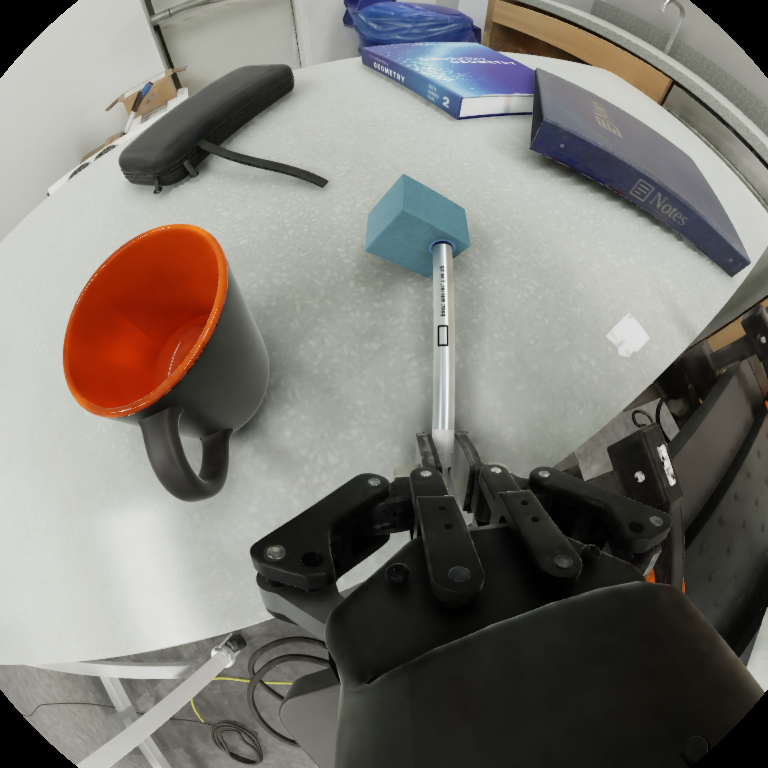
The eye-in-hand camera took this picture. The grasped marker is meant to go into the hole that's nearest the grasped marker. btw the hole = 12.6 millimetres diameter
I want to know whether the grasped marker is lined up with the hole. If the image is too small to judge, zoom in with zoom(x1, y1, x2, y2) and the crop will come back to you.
zoom(380, 210, 500, 330)
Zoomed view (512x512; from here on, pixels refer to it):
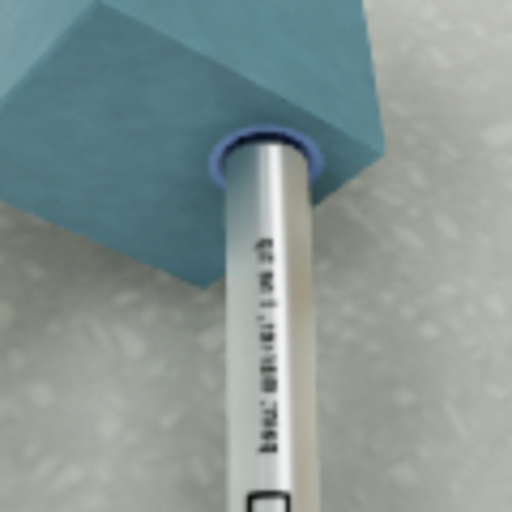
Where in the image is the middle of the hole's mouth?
(265, 164)
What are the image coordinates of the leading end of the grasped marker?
(265, 158)
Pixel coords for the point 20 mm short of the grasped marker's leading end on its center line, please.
(270, 294)
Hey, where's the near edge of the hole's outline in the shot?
(263, 132)
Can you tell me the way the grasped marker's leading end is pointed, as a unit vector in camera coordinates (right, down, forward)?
[0.03, -0.99, 0.15]
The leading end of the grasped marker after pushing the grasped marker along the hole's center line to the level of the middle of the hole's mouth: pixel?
(264, 148)
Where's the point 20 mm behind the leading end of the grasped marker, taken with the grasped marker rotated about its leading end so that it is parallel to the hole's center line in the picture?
(274, 278)
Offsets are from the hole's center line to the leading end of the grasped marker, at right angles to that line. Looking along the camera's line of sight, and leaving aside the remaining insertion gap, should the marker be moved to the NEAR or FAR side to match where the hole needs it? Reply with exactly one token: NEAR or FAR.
FAR
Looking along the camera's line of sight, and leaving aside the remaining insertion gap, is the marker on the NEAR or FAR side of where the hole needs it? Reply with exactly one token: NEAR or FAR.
NEAR
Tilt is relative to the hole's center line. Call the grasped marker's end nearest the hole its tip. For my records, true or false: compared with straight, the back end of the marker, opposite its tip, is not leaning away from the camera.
False
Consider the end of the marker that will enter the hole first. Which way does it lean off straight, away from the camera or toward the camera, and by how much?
Toward the camera, 10°
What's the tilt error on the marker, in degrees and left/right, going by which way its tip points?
2° right
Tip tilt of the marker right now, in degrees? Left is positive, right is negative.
-2°
